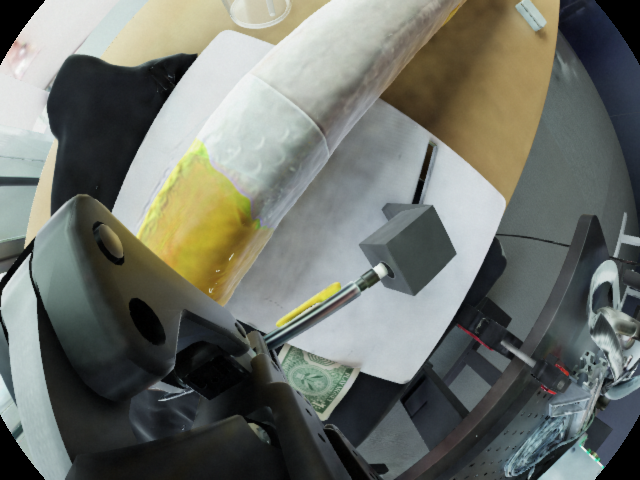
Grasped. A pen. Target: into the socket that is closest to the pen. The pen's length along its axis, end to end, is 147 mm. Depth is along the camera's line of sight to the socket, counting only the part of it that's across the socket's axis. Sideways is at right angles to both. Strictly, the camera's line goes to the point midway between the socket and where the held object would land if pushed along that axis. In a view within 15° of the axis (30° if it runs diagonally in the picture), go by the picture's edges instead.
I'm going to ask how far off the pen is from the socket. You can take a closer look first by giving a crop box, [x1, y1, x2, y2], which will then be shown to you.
[330, 220, 430, 320]
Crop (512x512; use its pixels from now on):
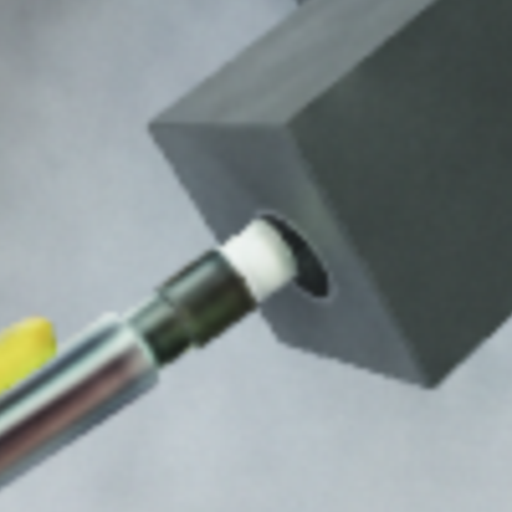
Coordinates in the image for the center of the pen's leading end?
(279, 246)
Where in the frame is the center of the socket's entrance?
(293, 256)
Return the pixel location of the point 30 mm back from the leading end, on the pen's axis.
(12, 429)
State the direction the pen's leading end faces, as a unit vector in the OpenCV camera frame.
[0.84, -0.54, 0.10]
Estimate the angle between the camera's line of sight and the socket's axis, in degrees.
69°
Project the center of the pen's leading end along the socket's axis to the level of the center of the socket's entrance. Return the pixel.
(293, 234)
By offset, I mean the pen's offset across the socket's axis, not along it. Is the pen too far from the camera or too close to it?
Too close to the camera, by 3.6 mm.
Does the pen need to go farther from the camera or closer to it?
Farther from the camera, by 3.6 mm.
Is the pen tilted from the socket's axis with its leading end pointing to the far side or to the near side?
Near side
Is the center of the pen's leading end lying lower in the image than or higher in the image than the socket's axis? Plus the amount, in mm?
Higher, 1.7 mm
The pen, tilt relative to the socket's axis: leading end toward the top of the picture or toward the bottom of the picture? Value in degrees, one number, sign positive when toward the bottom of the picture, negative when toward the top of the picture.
4
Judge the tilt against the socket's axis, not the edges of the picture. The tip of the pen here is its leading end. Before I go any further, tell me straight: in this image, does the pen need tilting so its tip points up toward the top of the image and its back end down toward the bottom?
Yes
